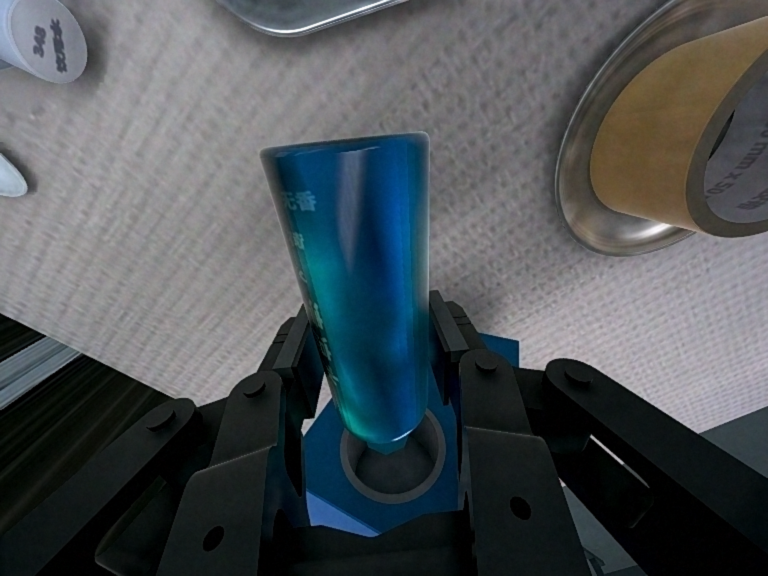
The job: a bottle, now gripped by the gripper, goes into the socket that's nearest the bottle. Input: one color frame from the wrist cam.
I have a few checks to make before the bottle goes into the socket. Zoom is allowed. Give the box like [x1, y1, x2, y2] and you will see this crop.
[110, 90, 580, 560]
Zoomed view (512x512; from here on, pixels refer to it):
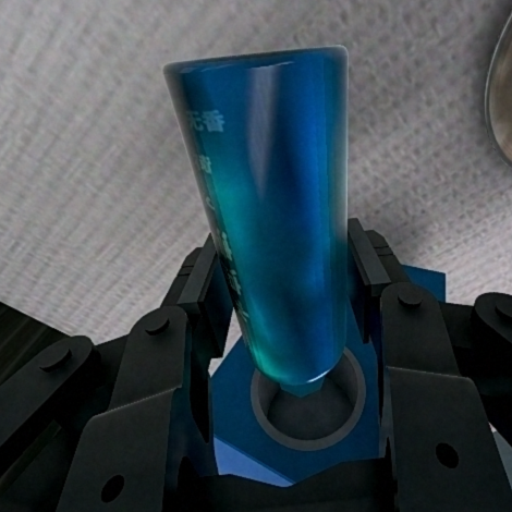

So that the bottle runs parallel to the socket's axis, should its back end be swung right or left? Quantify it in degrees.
right, 1 degree

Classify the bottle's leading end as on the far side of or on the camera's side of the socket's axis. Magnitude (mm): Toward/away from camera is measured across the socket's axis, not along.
far side, 4 mm

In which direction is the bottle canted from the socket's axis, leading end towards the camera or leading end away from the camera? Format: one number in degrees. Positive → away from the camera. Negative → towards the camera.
2

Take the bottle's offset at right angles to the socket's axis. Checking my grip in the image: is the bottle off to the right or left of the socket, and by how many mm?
Left, 2 mm

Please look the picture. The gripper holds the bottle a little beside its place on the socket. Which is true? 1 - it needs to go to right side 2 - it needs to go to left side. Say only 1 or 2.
1
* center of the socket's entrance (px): (307, 381)
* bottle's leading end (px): (301, 369)
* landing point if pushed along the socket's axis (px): (301, 372)
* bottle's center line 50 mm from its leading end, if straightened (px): (292, 285)
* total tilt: 3 degrees
